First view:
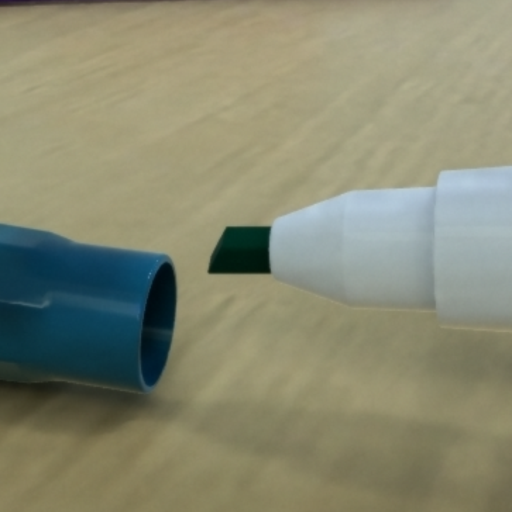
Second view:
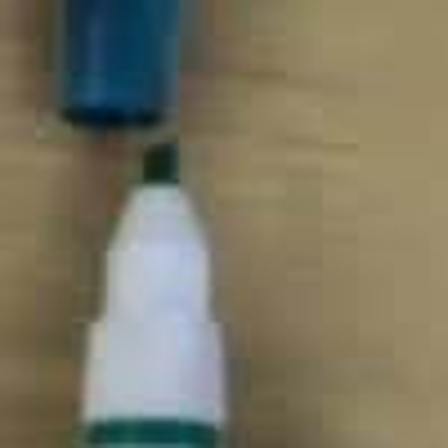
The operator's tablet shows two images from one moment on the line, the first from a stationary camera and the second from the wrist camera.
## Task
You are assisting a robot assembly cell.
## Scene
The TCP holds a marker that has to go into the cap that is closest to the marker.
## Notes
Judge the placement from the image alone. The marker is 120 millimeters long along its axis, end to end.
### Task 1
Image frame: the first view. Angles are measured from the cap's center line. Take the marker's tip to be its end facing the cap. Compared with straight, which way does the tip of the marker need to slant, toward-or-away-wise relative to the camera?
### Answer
Toward the camera
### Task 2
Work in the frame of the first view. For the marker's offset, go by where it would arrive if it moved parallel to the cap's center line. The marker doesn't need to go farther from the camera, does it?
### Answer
No, it doesn't.
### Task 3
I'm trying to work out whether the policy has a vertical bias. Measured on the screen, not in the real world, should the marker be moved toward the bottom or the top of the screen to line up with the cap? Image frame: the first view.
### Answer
Bottom
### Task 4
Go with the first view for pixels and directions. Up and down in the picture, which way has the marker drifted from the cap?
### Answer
Up
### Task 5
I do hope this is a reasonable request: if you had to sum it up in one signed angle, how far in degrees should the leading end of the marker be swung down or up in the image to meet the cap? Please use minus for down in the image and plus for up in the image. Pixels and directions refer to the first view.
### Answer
+7°
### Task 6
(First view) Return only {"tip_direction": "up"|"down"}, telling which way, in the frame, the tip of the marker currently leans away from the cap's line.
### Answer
{"tip_direction": "down"}
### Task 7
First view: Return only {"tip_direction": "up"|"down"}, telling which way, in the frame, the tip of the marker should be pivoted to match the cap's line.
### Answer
{"tip_direction": "up"}
